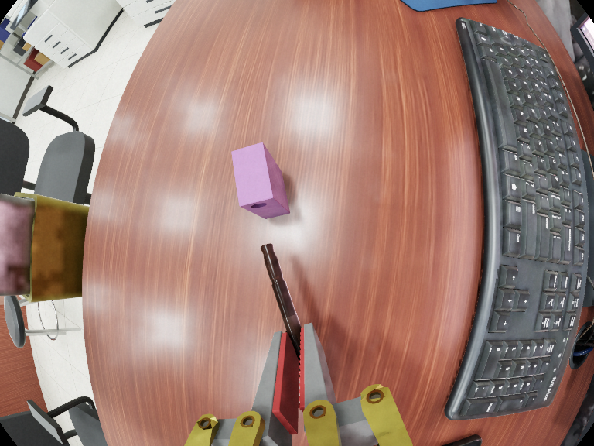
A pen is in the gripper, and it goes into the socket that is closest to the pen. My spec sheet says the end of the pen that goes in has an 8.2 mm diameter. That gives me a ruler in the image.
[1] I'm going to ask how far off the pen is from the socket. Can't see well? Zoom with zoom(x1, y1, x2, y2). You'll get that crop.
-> zoom(190, 170, 330, 310)
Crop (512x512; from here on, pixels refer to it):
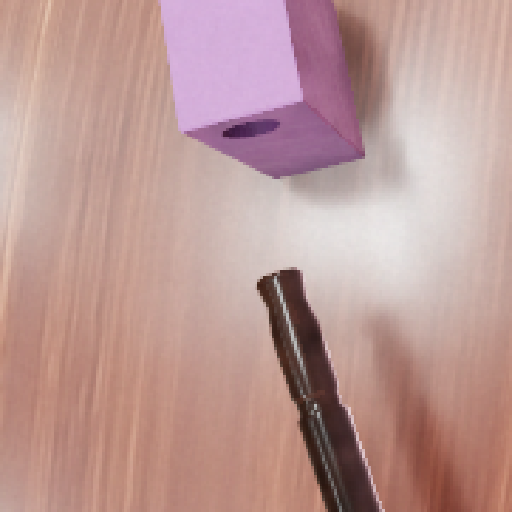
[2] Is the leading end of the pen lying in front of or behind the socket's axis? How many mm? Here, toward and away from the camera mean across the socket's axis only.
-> 0 mm
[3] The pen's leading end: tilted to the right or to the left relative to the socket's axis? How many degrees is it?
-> 6° left
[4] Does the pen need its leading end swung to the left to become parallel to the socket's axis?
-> no
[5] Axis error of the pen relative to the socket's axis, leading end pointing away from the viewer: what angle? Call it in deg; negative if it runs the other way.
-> 4
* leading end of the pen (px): (278,274)
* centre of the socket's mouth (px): (251,129)
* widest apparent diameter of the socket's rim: 60 px
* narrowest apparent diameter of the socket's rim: 14 px
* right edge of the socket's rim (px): (281,123)
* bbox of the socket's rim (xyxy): [222, 120, 280, 138]
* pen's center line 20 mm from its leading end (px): (315,391)
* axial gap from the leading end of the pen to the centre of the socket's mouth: 25 mm
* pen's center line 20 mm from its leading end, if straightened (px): (302,395)
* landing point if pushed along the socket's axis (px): (250,129)
